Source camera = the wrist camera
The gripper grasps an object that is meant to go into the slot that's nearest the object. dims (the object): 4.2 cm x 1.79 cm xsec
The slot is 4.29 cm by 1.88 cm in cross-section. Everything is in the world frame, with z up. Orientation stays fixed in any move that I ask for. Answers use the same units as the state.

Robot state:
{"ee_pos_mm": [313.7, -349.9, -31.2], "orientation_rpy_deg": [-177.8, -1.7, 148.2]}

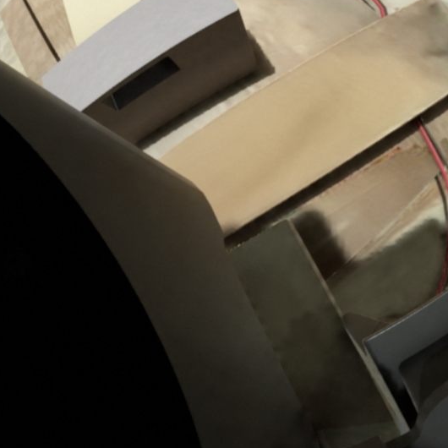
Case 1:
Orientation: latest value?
[-177.8, -1.7, 148.2]
